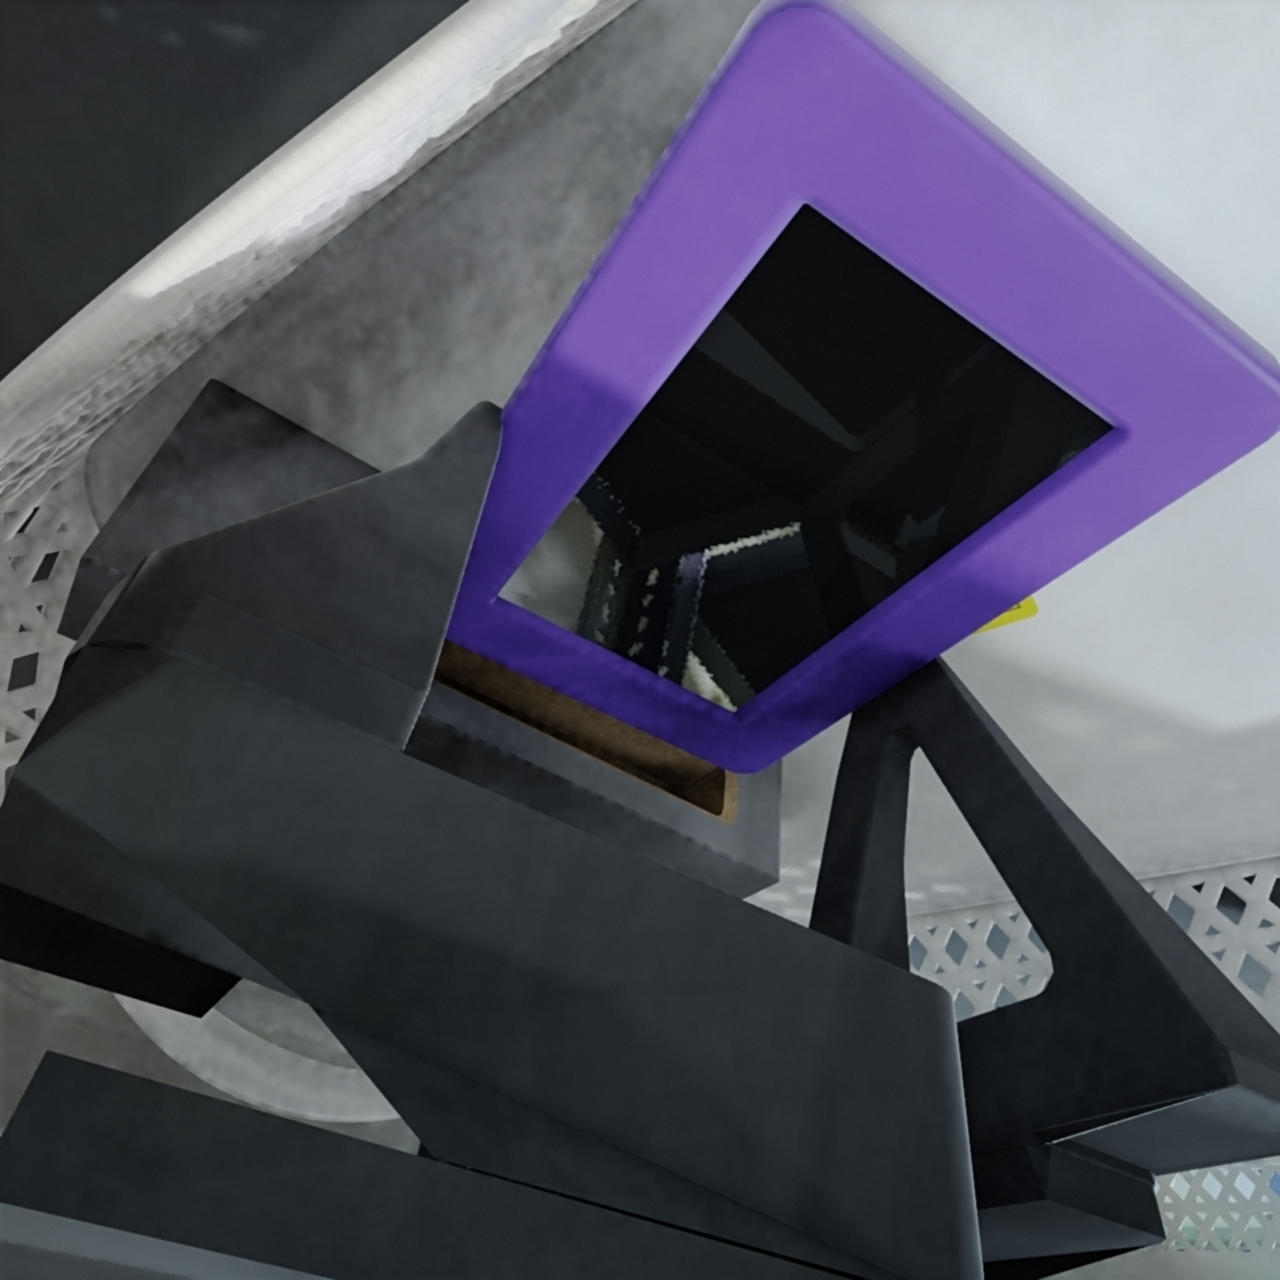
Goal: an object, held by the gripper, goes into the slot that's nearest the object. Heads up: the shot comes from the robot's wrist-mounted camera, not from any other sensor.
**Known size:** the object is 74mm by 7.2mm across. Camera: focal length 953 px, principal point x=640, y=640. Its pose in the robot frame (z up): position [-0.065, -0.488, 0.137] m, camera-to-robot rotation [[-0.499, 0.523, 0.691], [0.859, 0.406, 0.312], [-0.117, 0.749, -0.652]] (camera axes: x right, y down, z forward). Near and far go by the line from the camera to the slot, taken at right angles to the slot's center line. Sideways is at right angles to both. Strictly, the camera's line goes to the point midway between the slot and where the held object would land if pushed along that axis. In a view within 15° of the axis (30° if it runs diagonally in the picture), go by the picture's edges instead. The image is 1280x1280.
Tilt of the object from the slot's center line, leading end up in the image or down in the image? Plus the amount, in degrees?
2 degrees down

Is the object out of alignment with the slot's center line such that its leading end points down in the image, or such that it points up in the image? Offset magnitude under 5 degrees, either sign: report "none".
none

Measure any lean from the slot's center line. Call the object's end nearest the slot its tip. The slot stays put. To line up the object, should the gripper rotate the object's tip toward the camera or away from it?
Rotate the tip 3° toward the camera.

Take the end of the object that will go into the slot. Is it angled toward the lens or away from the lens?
Away from the lens

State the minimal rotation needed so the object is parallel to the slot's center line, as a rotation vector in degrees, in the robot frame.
[0, -2, -3]

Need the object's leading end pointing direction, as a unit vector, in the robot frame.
[1.00, -0.02, -0.03]

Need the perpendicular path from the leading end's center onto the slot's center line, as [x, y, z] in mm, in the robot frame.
[0.0, -0.3, 0.4]

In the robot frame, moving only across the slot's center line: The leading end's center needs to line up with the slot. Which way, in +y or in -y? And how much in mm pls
0.3 mm -y

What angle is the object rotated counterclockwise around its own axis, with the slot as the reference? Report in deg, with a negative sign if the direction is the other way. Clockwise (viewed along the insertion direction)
0

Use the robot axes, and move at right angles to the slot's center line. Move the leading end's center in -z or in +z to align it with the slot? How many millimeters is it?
0.4 mm +z
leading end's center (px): x=581, y=687
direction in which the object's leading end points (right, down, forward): [-0.52, 0.49, 0.70]
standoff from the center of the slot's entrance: 8.1 mm
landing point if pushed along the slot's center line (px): x=557, y=708
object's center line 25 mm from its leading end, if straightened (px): x=662, y=616
